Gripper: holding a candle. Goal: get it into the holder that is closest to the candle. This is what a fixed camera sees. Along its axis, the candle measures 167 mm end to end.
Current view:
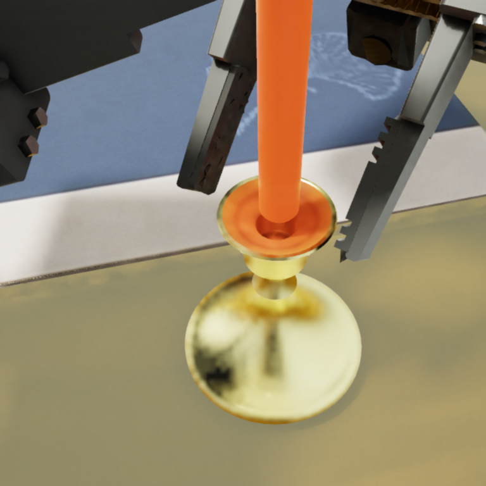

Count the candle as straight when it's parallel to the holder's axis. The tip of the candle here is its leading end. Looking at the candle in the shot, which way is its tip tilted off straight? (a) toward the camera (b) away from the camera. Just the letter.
b

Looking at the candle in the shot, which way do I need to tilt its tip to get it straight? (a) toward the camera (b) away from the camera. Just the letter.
a

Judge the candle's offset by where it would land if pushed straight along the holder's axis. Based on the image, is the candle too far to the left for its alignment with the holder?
No

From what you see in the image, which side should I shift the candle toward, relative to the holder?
The left

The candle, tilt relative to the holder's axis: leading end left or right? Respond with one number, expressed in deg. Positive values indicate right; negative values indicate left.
+0.3
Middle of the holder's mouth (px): (276, 212)
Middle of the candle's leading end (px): (278, 208)
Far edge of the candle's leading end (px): (279, 193)
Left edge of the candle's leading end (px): (258, 208)
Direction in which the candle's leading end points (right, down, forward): [0.03, 0.59, 0.81]
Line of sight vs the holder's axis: 44.6°
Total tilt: 5.5°
